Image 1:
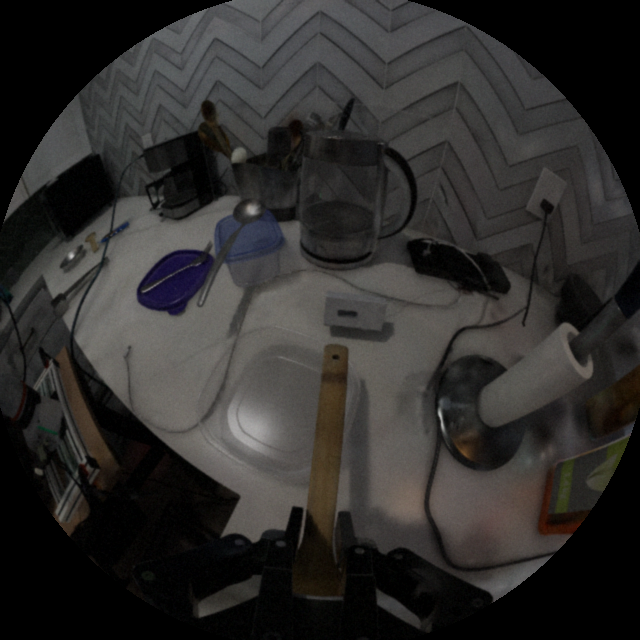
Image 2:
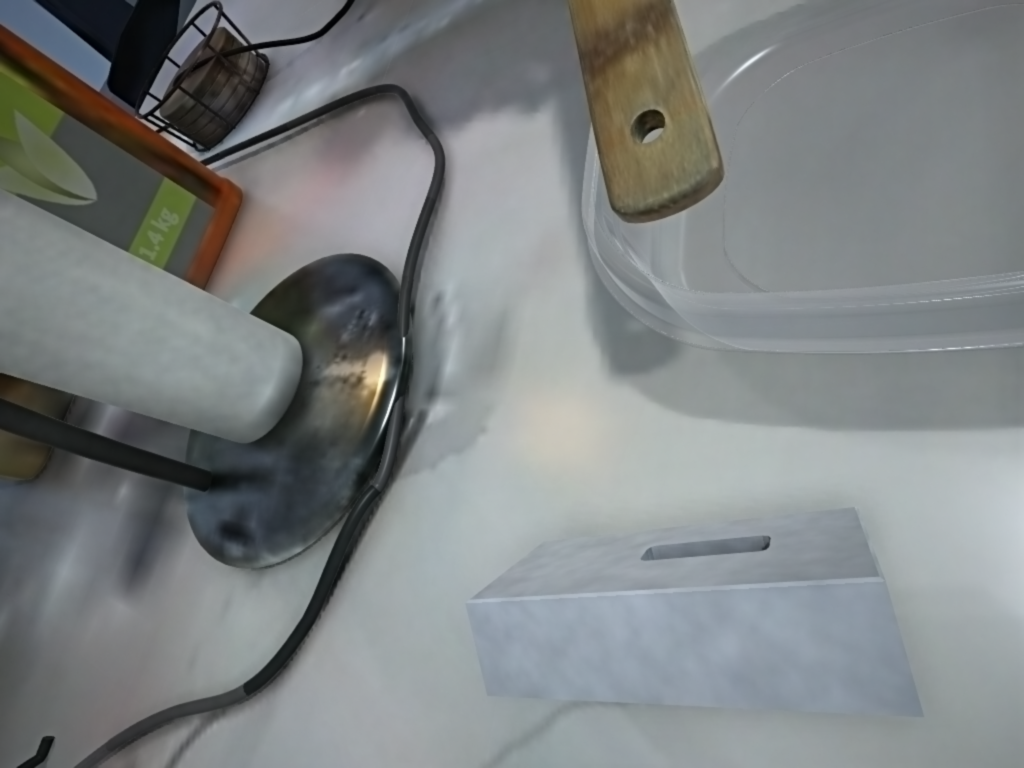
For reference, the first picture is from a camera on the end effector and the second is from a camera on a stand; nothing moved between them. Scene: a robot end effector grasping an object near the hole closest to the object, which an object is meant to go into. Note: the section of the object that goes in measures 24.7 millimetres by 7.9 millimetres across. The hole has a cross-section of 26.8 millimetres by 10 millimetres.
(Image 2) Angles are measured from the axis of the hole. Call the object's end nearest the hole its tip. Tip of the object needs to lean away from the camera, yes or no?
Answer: Yes
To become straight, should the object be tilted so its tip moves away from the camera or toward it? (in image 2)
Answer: It should be tilted so its tip moves away from the camera.
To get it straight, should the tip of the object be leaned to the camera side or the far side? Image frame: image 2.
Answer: Lean it 12° to the far side.
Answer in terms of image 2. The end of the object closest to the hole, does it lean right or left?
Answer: It leans left.
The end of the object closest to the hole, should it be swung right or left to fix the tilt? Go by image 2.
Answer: It should be swung right.
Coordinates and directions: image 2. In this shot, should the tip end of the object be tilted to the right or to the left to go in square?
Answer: It should be tilted to the right.
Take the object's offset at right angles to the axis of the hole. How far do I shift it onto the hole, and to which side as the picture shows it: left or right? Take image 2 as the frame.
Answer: 11.8 mm to the left
